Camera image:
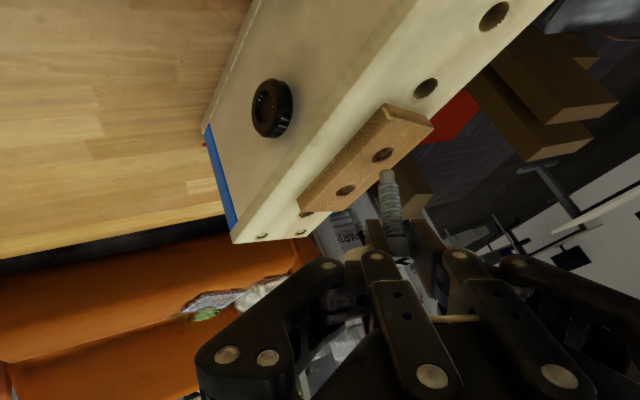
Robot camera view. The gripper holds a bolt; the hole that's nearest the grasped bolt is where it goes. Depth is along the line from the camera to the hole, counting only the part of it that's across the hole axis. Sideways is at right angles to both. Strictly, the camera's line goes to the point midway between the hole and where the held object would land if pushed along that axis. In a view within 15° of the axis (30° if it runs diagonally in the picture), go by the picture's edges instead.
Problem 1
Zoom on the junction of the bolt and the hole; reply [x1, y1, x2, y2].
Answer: [340, 120, 440, 220]
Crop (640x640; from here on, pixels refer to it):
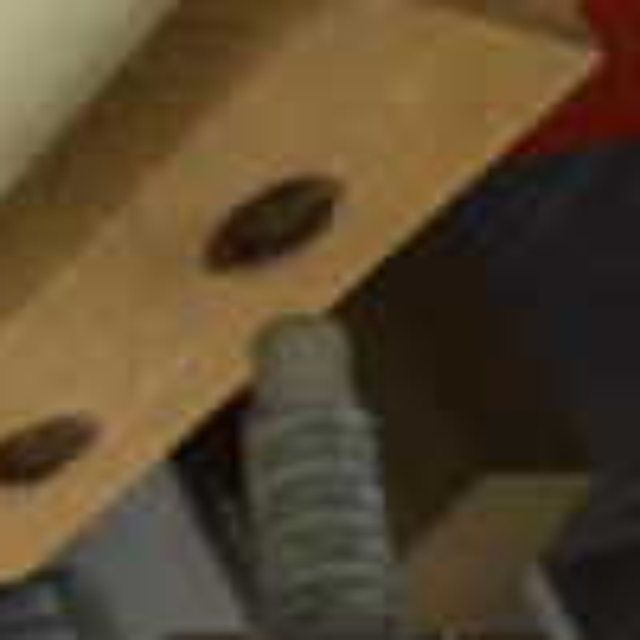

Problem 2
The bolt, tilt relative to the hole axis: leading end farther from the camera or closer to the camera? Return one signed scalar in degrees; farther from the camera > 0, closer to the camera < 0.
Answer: 10

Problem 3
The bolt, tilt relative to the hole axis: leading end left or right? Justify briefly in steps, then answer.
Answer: Leading end at x=296, y=337
20 mm back along its center line: x=320, y=537
If it were straight, that would be at x=401, y=526
The difference has a component of 75.5 px left
At about 12.11 px/mm, that's 75.5 / 12.11 = 6.2 mm
Its rear end leans asin(6.2 / 20) = 18° that way, so its leading end points right
Final answer: right
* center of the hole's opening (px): x=273, y=226
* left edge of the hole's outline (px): x=209, y=263
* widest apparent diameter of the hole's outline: 149 px
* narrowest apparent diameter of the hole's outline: 66 px
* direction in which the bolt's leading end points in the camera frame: [0.00, -0.88, 0.47]
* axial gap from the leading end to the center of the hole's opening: 10.9 mm
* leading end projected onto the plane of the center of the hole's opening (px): x=243, y=241
